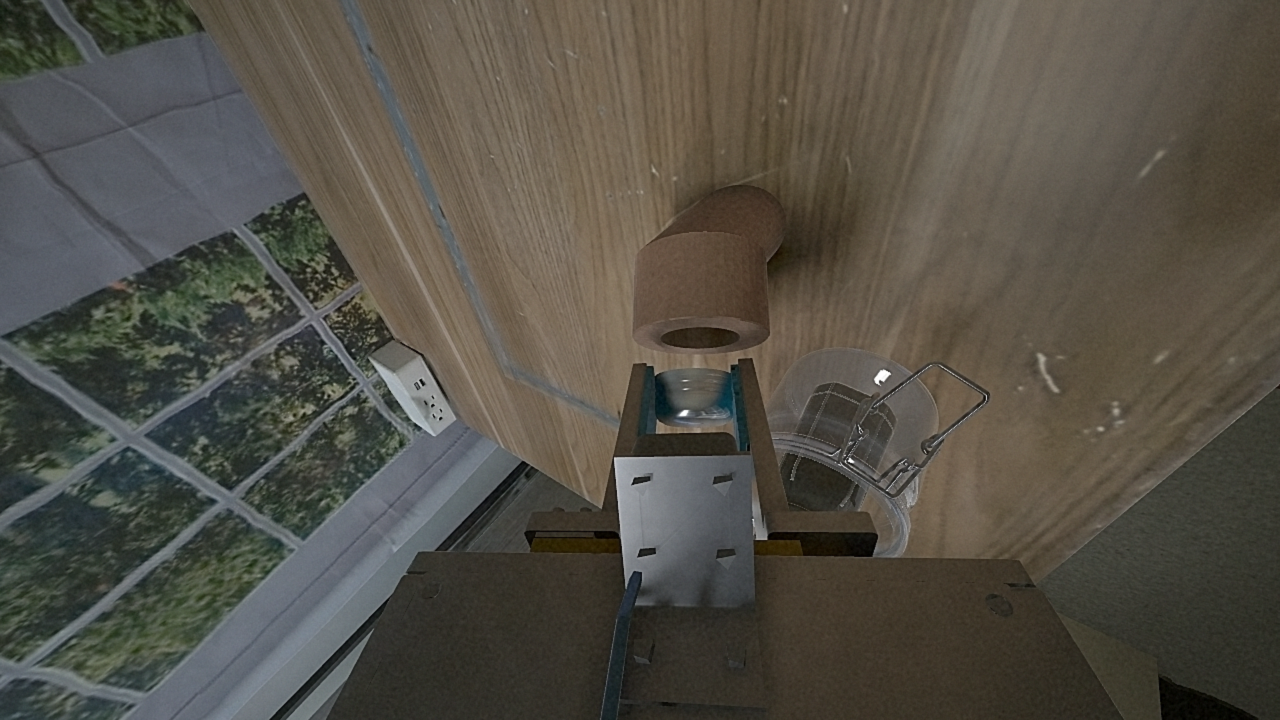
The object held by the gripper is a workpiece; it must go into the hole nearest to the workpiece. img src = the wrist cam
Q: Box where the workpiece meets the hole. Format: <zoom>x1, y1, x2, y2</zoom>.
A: <zoom>600, 300, 780, 480</zoom>
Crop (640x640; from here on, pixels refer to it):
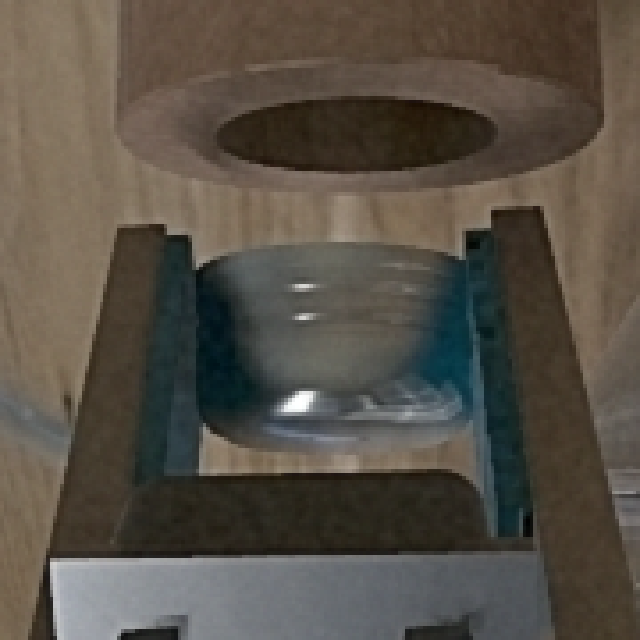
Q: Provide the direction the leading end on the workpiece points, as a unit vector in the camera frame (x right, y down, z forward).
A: [0.01, -0.97, 0.26]
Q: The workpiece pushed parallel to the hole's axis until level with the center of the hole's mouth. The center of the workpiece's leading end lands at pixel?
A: [330, 130]
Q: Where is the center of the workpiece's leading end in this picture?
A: [332, 275]
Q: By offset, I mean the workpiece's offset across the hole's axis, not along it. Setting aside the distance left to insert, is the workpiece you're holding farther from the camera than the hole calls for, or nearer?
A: Nearer
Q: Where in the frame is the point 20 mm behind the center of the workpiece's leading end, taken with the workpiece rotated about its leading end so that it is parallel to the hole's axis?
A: [333, 440]
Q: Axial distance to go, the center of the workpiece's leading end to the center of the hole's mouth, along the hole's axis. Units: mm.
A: 18 mm
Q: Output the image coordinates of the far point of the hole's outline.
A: [354, 172]
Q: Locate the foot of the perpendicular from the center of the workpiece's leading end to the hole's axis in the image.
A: [356, 280]
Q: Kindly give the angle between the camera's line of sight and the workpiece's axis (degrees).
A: 77 deg
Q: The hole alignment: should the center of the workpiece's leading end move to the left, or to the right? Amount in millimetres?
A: Right, 3 mm
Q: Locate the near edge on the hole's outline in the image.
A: [355, 96]
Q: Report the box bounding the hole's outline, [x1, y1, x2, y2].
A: [215, 96, 498, 172]
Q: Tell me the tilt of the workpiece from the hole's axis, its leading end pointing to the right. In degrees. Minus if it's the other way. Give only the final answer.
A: -1
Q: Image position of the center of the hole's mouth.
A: [355, 138]
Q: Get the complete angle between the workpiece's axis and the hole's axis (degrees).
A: 2 deg
